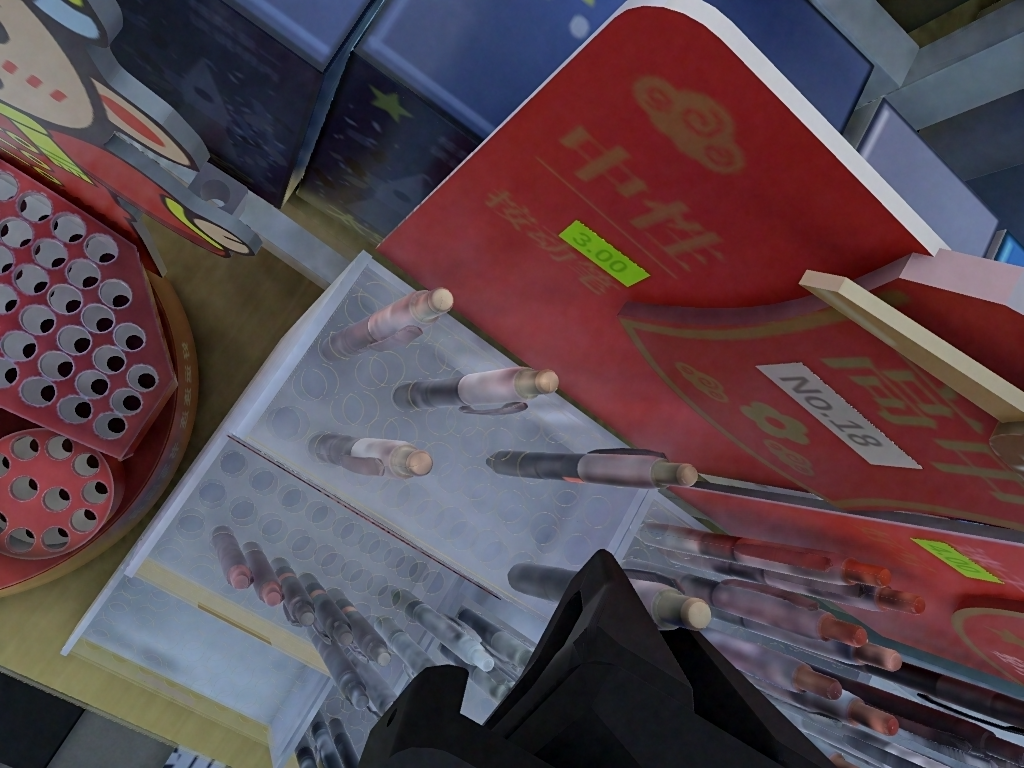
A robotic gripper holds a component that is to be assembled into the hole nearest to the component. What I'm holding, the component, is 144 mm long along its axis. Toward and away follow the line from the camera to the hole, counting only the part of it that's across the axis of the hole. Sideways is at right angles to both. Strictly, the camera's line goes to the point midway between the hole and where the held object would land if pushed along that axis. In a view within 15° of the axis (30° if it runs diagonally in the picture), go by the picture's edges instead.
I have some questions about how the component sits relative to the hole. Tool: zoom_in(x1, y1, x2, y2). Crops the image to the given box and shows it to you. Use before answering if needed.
zoom_in(460, 510, 570, 620)
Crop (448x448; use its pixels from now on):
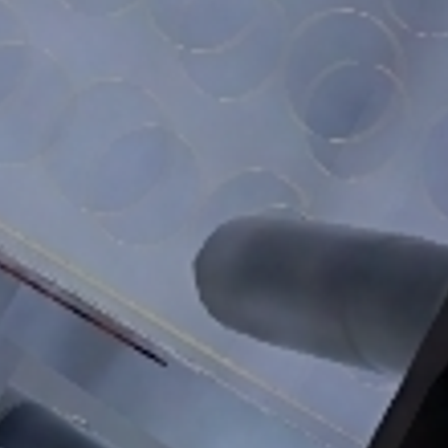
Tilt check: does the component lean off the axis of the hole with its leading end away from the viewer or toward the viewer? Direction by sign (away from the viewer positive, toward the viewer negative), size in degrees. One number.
10
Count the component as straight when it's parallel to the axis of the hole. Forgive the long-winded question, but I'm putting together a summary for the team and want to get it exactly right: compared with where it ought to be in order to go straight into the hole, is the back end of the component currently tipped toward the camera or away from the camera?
Toward
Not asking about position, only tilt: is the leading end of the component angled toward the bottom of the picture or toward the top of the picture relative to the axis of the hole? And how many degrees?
Down, 5 degrees
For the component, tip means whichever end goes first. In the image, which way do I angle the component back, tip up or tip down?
Tip up
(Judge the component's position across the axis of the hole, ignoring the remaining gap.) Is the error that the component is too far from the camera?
No
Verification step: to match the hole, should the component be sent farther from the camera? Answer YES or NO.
YES
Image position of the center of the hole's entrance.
[255, 238]
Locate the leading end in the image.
[210, 265]
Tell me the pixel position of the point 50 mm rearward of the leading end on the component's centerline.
[376, 301]
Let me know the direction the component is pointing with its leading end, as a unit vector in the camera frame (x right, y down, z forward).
[-0.26, 0.19, 0.95]
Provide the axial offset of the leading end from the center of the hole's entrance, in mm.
2 mm
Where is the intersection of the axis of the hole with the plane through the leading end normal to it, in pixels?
[264, 242]
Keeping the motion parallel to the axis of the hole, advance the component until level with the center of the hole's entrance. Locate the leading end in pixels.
[202, 261]
